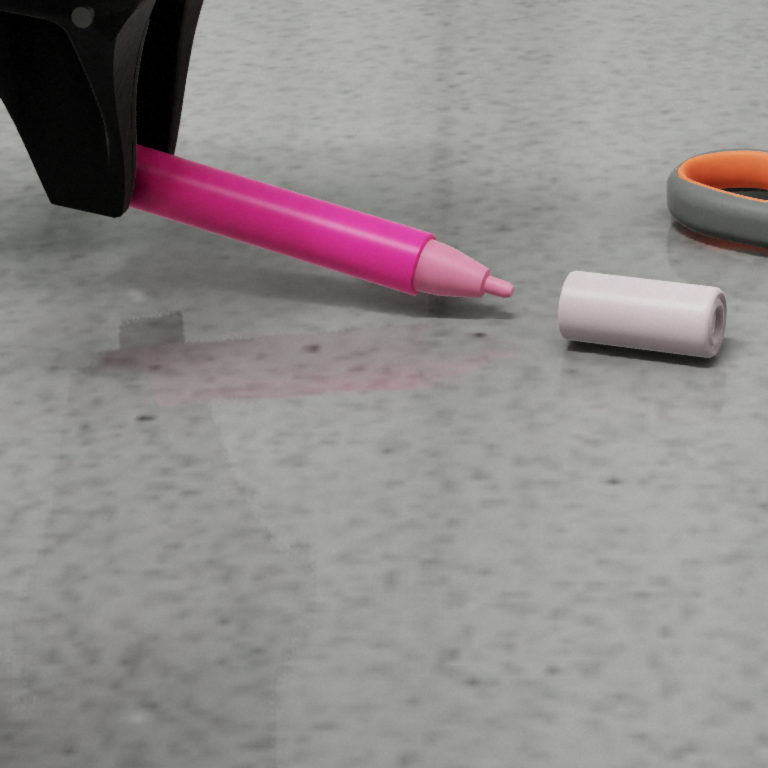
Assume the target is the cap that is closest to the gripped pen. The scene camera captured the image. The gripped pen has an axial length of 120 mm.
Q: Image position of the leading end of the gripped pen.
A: [512, 291]
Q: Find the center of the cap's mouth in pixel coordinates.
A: [570, 305]
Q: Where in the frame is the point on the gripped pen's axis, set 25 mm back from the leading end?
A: [415, 262]
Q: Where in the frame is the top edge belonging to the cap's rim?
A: [574, 274]
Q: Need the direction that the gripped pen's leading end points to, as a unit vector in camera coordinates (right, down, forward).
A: [0.91, 0.30, -0.27]
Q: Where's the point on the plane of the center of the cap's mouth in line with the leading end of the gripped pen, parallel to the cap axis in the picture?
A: [579, 300]
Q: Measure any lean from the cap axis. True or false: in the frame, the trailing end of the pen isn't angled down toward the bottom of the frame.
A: True
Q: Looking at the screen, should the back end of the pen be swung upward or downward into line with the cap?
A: downward
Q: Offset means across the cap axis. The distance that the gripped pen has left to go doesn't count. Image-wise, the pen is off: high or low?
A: High
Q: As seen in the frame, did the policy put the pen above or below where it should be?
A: Above
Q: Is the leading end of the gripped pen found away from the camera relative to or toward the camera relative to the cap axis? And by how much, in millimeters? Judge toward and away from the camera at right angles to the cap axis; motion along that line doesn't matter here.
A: Away, 6.0 mm
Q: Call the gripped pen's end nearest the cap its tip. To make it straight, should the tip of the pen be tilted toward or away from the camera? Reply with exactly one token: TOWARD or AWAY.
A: TOWARD
